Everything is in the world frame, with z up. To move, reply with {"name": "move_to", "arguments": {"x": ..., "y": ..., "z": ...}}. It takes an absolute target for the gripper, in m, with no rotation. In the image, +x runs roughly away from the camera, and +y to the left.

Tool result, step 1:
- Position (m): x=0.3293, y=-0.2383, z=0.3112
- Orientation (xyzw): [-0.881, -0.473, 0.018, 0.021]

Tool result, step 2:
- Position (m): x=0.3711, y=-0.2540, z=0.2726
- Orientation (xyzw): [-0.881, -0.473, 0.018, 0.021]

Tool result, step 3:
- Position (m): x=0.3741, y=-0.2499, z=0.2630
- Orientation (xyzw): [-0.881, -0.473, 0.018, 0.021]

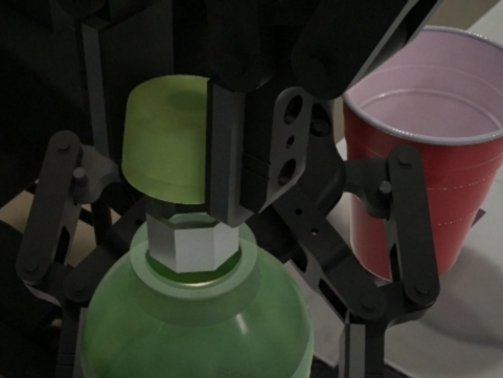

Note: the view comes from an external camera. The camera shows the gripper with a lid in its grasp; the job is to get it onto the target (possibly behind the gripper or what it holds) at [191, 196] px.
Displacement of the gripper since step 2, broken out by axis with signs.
x=0.0030, y=0.0041, z=-0.0096
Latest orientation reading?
[-0.881, -0.473, 0.018, 0.021]
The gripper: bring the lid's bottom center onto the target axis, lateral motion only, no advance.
{"name": "move_to", "arguments": {"x": 0.3729, "y": -0.2517, "z": 0.2630}}
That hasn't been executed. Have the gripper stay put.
{"name": "move_to", "arguments": {"x": 0.3741, "y": -0.2499, "z": 0.2630}}
